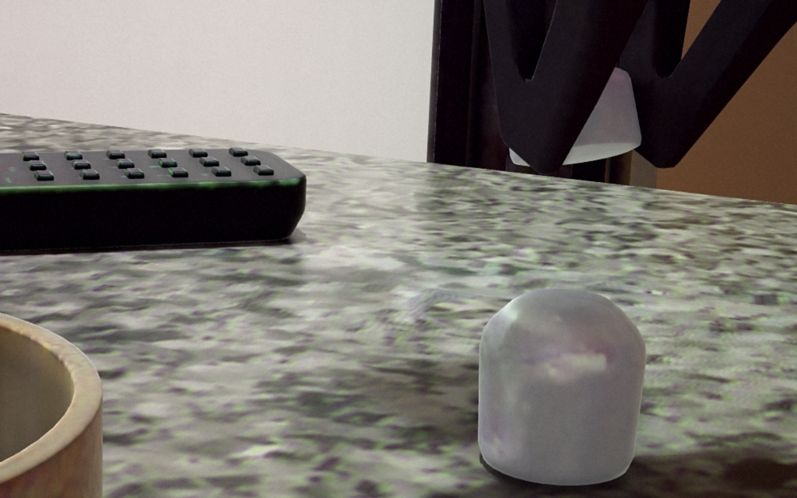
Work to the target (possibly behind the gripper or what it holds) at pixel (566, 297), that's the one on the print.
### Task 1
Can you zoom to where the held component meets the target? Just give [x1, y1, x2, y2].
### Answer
[480, 70, 770, 360]
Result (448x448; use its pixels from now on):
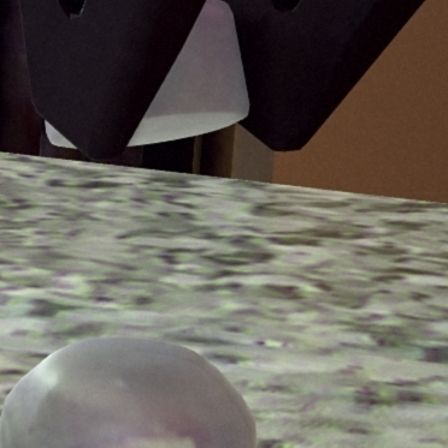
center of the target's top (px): (133, 350)
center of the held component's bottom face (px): (149, 131)
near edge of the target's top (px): (132, 370)
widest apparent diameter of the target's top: 150 px
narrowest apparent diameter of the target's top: 38 px
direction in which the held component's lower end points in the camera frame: [0.13, 0.99, -0.10]
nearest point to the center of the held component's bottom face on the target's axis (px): (149, 131)
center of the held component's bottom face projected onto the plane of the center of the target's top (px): (133, 350)

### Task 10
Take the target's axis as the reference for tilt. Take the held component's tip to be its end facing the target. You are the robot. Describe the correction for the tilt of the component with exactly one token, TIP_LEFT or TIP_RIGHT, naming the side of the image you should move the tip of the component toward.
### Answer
TIP_LEFT

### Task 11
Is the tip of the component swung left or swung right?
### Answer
It's swung right.

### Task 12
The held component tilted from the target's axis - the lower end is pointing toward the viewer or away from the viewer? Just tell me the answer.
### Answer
toward

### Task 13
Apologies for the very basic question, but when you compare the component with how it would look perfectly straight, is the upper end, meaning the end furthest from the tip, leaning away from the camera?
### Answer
Yes
